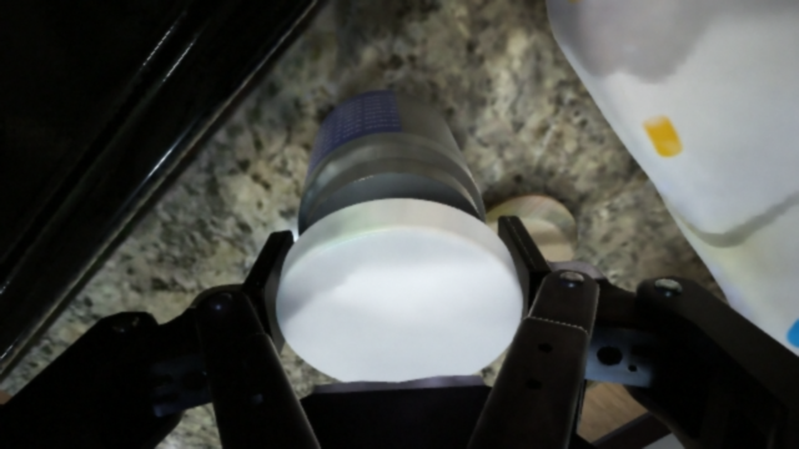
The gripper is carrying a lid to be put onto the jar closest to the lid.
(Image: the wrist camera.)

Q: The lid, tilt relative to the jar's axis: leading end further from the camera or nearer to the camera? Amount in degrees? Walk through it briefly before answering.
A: Leading end at (399, 292)
10 mm back along its center line: (399, 320)
If it were straight, that would be at (401, 316)
The difference has a component of 3.9 px further from the camera
At about 2.85 px/mm, that's 3.9 / 2.85 = 1.4 mm
Its rear end leans asin(1.4 / 10) = 8° that way, so its leading end points nearer to the camera
Final answer: 8° nearer

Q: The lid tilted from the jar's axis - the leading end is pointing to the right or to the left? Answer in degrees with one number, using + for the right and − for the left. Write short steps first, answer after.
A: Leading end at (399, 292)
10 mm back along its center line: (399, 320)
If it were straight, that would be at (401, 316)
The difference has a component of 2.1 px to the left
At about 3.79 px/mm, that's 2.1 / 3.79 = 0.6 mm
Its rear end leans asin(0.6 / 10) = 3° that way, so its leading end points to the right
Final answer: 3
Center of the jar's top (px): (395, 258)
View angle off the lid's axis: 47°
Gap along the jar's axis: 15.9 mm
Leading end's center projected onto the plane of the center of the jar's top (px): (396, 259)
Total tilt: 8°
